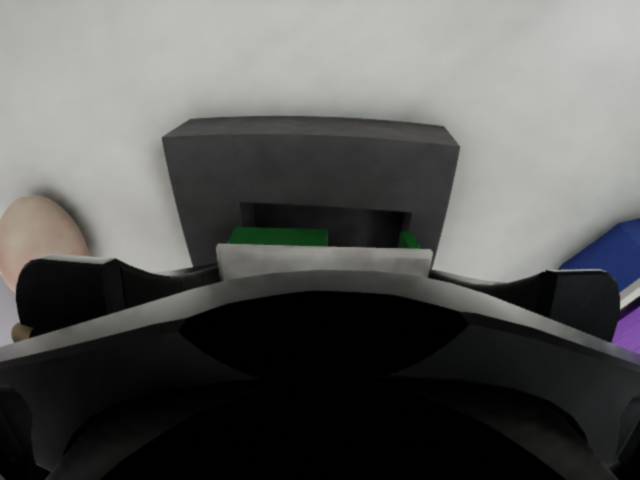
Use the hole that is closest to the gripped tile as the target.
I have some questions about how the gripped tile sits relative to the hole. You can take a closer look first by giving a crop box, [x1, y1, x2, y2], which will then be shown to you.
[230, 120, 510, 400]
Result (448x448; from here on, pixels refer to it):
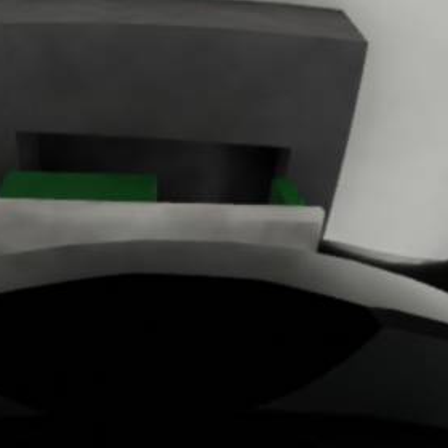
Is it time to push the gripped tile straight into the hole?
No. Tilt the gripped tile's back end 5.1 deg left and 10.9 deg away from the camera, pivoting on its leading end. Move the gripped tile 1 mm left and 4 mm toward the camera. Then guide it straight in.
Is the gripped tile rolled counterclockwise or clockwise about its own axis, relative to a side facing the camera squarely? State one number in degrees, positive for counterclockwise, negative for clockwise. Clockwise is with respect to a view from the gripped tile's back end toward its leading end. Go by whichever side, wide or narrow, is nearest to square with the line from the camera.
-2.2
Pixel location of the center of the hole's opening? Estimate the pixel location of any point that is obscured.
(149, 226)
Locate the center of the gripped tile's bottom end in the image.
(146, 270)
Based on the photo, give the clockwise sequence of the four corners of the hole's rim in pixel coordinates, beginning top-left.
(14, 131), (291, 147), (259, 303), (39, 284)
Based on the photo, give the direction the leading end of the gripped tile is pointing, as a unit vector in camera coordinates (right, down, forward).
[0.00, -0.43, 0.90]
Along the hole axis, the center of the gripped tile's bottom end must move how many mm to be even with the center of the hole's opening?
11 mm
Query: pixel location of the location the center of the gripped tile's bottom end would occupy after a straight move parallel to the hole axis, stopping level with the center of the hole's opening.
(151, 238)
